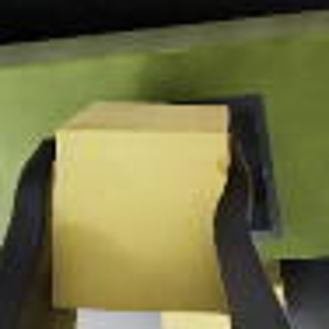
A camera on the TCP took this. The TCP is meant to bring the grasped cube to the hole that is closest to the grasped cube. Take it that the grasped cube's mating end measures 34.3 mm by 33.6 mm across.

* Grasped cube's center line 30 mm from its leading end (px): [144, 213]

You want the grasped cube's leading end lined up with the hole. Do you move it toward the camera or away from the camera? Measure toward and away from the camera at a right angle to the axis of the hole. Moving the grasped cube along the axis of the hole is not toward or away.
Away

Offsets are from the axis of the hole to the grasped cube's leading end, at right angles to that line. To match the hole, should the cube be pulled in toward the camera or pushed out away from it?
Pushed out
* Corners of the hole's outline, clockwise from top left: [125, 115], [257, 103], [272, 230], [142, 239]
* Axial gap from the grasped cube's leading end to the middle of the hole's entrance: 12.6 mm
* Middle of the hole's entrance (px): [198, 172]

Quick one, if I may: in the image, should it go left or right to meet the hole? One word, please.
right

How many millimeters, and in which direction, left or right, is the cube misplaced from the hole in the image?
9.5 mm, left
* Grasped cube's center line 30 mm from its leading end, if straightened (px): [145, 236]
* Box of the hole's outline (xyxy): [125, 103, 272, 239]

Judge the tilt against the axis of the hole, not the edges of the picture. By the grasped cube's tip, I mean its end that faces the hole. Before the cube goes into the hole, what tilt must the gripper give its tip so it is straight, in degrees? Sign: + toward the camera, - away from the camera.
+8°

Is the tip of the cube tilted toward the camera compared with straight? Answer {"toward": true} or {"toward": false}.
{"toward": false}
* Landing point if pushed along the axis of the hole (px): [165, 151]
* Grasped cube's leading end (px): [161, 171]
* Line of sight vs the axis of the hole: 24°

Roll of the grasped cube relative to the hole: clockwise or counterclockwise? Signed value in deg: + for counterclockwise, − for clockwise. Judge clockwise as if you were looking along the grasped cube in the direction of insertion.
-7

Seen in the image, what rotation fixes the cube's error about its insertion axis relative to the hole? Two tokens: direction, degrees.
anticlockwise 7
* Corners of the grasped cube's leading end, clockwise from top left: [94, 101], [230, 105], [230, 245], [91, 237]
